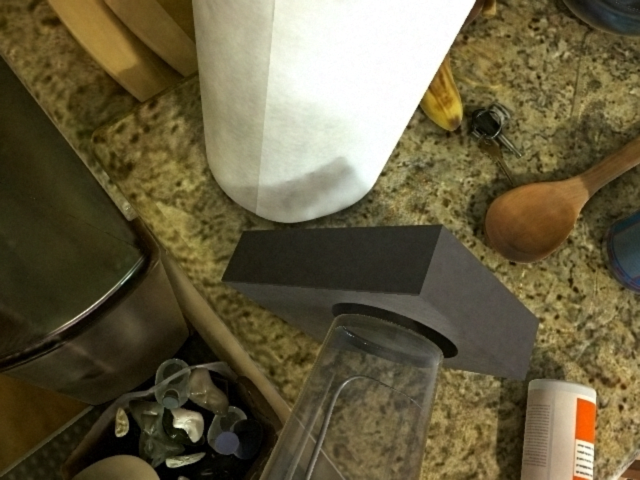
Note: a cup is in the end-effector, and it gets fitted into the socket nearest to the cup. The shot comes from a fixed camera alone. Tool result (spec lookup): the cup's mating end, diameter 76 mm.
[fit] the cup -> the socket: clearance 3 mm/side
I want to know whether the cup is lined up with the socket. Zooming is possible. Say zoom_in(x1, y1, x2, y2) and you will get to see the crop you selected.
zoom_in(260, 190, 550, 480)
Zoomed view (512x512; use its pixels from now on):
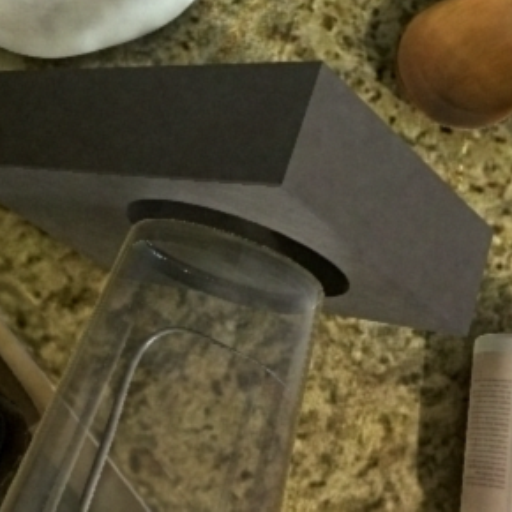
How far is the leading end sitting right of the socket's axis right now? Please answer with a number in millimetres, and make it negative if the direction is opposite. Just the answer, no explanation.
-2
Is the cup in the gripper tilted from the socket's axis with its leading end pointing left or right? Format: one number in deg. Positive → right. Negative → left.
-1
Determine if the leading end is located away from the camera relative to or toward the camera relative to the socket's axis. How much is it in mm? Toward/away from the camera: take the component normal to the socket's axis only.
Hard to tell from this view: somewhere between 4 mm toward and 6 mm away. A closer look or another angle would help.
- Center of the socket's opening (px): (234, 250)
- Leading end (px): (227, 257)
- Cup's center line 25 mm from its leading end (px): (205, 324)
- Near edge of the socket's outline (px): (245, 219)
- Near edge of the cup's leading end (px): (235, 232)
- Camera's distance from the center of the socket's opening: 38.7 cm
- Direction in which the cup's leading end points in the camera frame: [0.34, -0.88, 0.34]
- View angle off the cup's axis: 76 degrees
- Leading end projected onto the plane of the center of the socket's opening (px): (229, 251)
